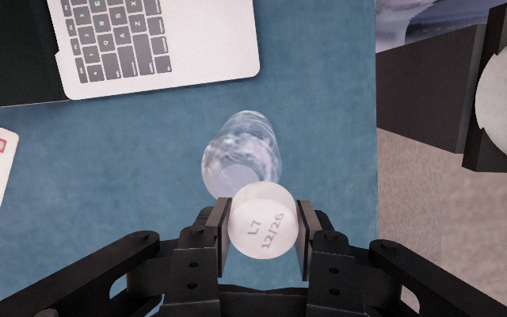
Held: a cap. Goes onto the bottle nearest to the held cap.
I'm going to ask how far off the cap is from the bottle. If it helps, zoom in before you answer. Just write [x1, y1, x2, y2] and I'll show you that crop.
[190, 120, 350, 280]
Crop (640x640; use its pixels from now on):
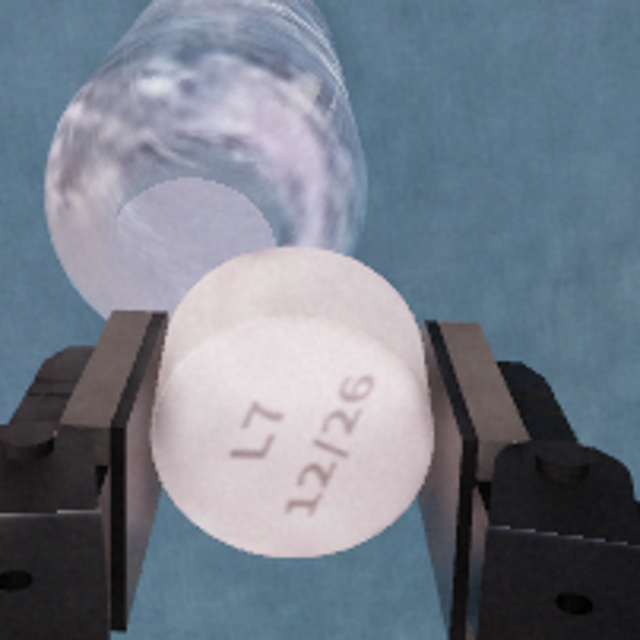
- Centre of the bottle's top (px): (191, 263)
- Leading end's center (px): (293, 363)
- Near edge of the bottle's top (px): (196, 177)
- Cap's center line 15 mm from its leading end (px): (292, 432)
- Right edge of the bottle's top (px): (279, 269)
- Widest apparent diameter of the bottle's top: 175 px
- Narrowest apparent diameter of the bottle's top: 164 px
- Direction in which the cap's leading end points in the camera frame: [0.03, -0.36, 0.93]
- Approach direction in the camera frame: [0.01, -0.23, 0.97]
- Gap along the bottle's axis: 32.3 mm
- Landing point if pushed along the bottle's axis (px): (288, 278)
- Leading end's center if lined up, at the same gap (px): (175, 344)
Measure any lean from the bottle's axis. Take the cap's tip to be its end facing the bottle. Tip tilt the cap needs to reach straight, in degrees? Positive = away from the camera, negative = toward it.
+8°
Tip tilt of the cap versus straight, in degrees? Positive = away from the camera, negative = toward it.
-8°
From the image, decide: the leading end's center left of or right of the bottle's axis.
Right
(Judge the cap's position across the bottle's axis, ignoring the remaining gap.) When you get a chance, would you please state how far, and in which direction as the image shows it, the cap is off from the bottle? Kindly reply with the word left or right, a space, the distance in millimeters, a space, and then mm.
right 14.7 mm
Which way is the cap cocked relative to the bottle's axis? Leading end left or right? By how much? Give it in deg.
Right, 1°
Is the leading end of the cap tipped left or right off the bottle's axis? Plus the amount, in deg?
Right, 1°
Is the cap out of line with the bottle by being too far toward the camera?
No
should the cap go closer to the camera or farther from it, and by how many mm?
closer to the camera, 1.3 mm
